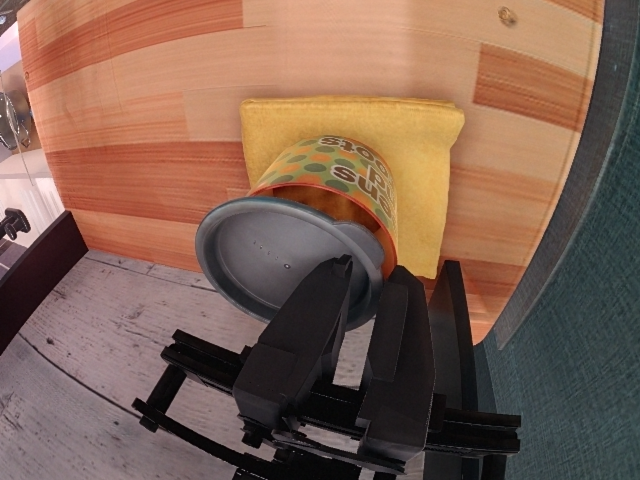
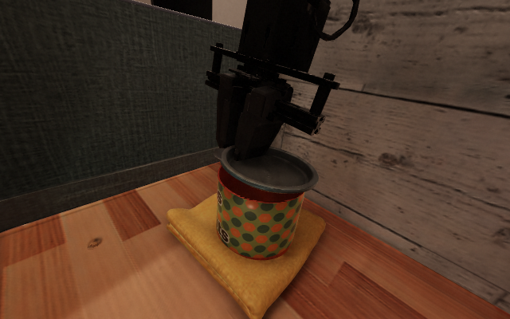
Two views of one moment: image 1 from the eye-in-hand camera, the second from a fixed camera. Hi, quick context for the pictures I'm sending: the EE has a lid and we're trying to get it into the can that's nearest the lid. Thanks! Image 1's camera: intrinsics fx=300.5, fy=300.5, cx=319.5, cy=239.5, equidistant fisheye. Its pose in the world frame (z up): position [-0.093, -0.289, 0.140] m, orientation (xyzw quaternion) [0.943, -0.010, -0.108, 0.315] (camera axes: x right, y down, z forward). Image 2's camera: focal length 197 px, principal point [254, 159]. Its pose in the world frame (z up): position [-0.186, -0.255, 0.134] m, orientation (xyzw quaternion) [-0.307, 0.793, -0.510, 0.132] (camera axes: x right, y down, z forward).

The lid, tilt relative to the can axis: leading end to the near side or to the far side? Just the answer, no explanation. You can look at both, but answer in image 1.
Near side
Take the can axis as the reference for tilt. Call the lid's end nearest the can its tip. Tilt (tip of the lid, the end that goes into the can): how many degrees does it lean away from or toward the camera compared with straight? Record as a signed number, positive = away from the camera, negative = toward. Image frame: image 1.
-6.1°
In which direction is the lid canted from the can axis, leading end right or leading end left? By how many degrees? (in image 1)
Right, 0.3 degrees
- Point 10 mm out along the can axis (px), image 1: [300, 282]
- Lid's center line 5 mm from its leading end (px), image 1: [284, 279]
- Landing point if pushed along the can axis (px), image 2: [266, 178]
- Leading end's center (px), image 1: [288, 268]
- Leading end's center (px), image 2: [267, 171]
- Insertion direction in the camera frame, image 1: [0.20, -0.60, 0.78]
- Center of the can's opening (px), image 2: [262, 174]
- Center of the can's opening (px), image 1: [307, 263]
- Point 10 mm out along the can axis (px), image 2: [264, 161]
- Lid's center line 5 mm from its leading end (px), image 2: [269, 164]
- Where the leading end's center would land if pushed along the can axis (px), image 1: [293, 257]
